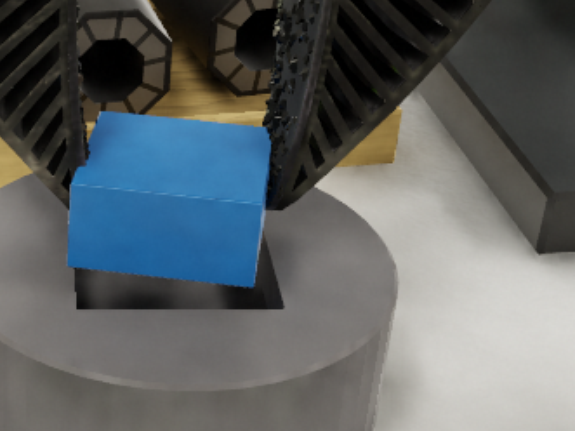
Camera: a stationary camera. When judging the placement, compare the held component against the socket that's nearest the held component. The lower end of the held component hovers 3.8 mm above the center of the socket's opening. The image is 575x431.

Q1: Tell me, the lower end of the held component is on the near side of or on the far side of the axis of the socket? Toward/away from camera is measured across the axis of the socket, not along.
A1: near side

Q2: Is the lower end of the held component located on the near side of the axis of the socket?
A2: yes

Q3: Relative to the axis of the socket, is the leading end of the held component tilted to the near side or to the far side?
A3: near side

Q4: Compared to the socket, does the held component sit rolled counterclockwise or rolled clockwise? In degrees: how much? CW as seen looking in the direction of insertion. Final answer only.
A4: 12.3° clockwise

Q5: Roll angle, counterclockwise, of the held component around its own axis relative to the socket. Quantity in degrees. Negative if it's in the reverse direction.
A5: -12.3

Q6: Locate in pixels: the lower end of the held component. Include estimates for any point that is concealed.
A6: [170, 236]

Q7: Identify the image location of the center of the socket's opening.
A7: [171, 255]

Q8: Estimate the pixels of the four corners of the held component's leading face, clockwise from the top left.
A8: [96, 189], [266, 207], [253, 289], [66, 267]

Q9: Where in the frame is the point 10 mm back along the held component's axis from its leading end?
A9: [175, 168]

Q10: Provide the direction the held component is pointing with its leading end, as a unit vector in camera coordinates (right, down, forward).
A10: [-0.03, 0.85, 0.53]

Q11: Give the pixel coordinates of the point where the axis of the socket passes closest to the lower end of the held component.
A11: [173, 230]

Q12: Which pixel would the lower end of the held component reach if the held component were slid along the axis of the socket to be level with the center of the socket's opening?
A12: [168, 261]
